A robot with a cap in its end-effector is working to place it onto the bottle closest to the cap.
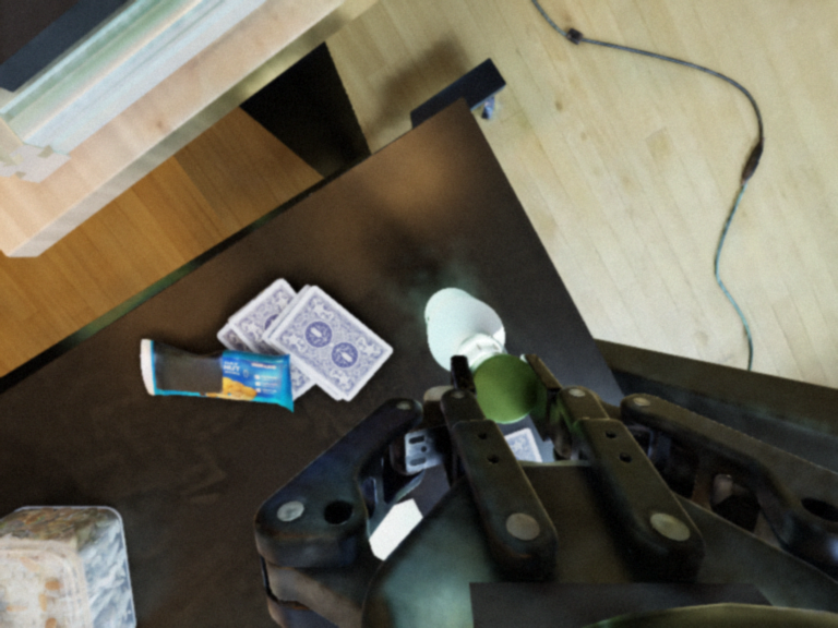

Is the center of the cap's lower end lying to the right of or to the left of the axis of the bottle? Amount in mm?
Right, 2.7 mm
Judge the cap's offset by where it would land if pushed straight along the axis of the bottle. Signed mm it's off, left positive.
-2.7 mm
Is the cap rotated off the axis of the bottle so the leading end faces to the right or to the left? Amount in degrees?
Right, 3 degrees
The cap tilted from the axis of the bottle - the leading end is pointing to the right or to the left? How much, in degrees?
Right, 3 degrees
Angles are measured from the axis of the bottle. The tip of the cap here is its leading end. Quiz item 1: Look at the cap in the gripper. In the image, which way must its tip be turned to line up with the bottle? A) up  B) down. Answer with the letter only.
A
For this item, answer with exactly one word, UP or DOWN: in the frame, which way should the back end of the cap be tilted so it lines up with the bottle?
DOWN
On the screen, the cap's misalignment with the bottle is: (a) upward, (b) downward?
(b) downward
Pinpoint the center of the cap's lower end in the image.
[497, 383]
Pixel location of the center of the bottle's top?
[488, 371]
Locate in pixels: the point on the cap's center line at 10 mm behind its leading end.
[501, 387]
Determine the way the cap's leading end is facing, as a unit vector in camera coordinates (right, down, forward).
[0.03, 0.05, 1.00]
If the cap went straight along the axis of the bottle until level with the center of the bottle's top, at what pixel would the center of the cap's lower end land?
[494, 379]
